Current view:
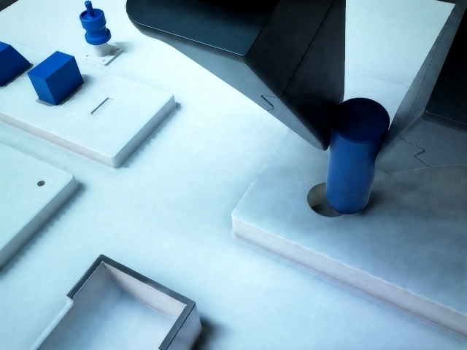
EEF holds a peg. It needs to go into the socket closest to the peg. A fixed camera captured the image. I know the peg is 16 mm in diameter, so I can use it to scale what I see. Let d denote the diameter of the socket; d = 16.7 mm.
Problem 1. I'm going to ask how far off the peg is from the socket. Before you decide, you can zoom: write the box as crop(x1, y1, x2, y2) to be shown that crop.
crop(207, 0, 467, 260)
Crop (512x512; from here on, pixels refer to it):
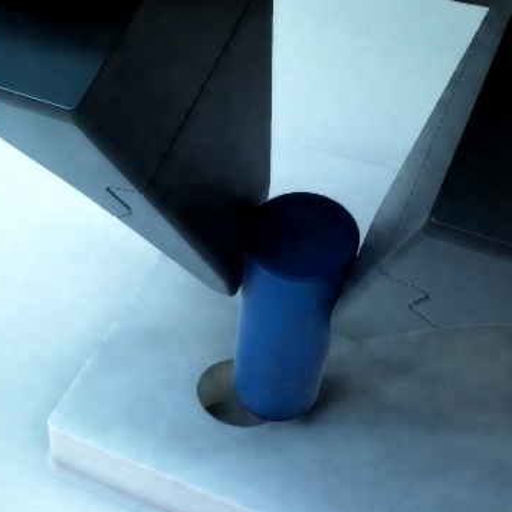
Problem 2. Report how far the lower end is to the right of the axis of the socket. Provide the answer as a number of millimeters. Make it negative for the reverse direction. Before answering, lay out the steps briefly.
Lower end at (275, 384), socket at (241, 391)
Gap along the axis ≈ 3.5 mm
Pushed straight in, it lands at (272, 395)
Its miss has a component of 32.0 px to the right
Scale that way ≈ 5.27 px/mm
Offset = 32.0 / 5.27 = 6.1 mm
Answer: 6.1
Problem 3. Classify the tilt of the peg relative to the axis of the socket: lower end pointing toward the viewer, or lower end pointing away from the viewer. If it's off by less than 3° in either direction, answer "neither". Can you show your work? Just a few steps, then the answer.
Lower end at (275, 384)
30 mm back along its center line: (290, 302)
If it were straight, that would be at (298, 272)
The difference has a component of 28.3 px toward the viewer
At about 4.25 px/mm, that's 28.3 / 4.25 = 6.7 mm
Its top leans asin(6.7 / 30) = 13° that way, so its lower end points away from the viewer
Answer: away
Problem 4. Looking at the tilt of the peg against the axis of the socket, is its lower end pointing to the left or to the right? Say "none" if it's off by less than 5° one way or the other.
none
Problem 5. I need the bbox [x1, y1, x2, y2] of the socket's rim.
[198, 359, 285, 426]
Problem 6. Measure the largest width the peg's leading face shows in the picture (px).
86
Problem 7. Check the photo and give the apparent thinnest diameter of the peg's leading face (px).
74
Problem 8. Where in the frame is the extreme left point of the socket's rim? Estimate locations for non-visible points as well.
(198, 383)
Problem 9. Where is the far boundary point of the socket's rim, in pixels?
(247, 359)
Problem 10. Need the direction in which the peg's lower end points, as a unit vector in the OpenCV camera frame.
[0.13, 0.48, 0.87]
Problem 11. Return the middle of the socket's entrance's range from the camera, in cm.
18.1 cm
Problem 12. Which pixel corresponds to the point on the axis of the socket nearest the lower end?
(243, 380)
